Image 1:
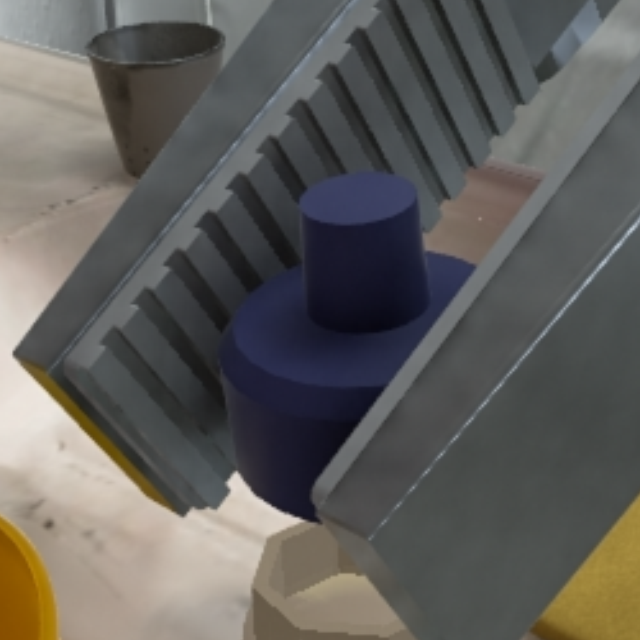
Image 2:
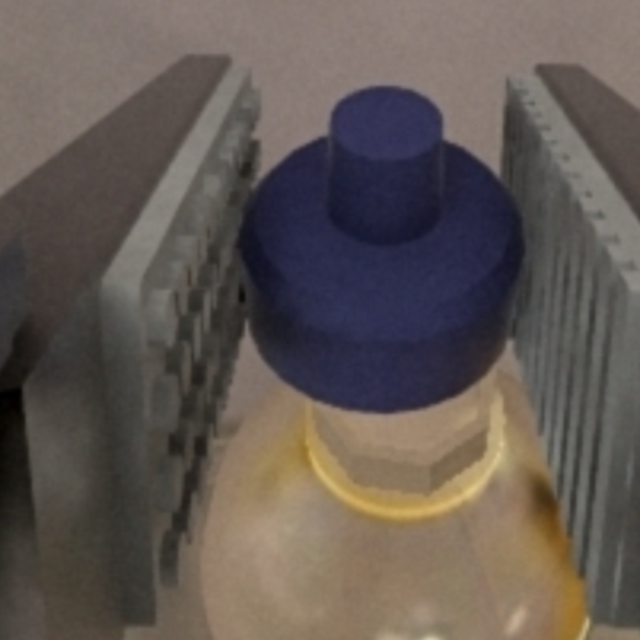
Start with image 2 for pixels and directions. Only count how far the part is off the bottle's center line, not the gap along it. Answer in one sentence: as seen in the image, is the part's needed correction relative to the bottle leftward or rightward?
Its needed correction is rightward.

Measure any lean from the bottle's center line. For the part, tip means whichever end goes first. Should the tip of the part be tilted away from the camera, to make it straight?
Yes

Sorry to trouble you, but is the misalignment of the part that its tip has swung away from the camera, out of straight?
No
